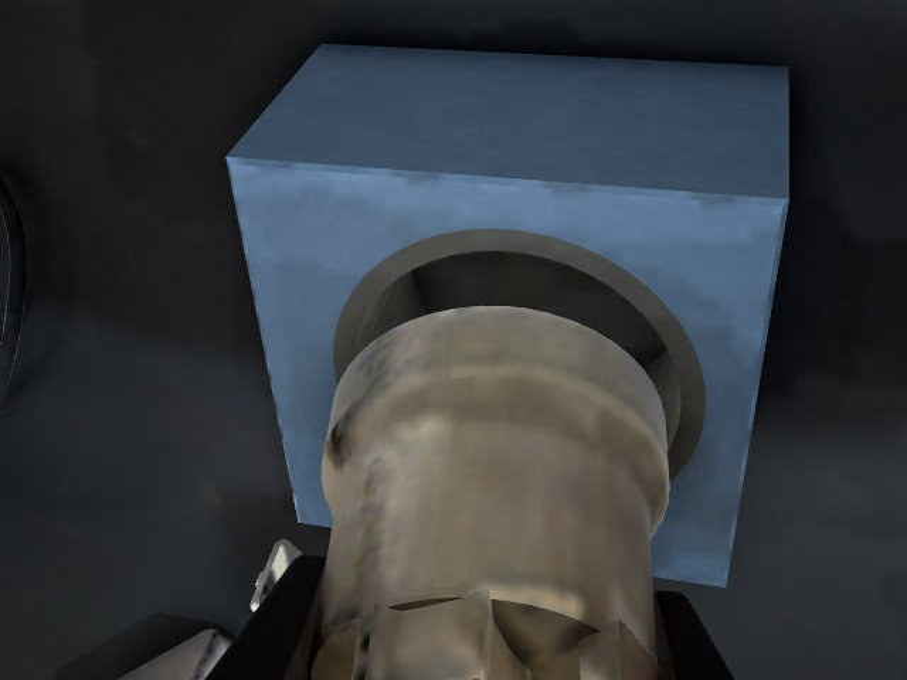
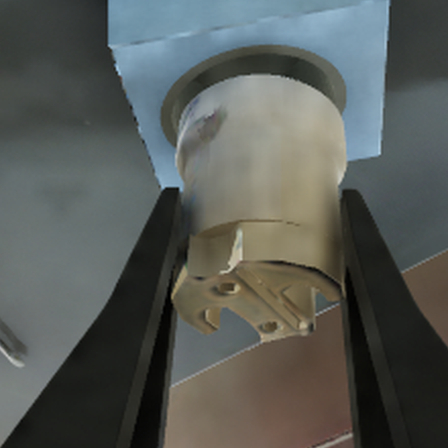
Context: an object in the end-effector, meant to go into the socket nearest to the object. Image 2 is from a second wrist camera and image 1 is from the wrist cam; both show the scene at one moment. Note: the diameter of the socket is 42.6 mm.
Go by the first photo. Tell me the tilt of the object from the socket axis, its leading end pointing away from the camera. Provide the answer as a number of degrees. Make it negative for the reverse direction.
-2
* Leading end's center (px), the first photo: (497, 428)
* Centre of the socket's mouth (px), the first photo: (512, 392)
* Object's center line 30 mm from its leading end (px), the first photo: (483, 642)
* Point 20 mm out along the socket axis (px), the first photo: (478, 506)
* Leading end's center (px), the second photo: (261, 131)
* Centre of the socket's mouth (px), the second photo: (254, 112)
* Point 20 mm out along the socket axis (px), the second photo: (267, 178)
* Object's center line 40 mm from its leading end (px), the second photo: (260, 284)
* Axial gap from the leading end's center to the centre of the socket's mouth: 6.6 mm
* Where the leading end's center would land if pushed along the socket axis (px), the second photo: (257, 110)
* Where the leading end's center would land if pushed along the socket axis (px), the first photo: (507, 393)
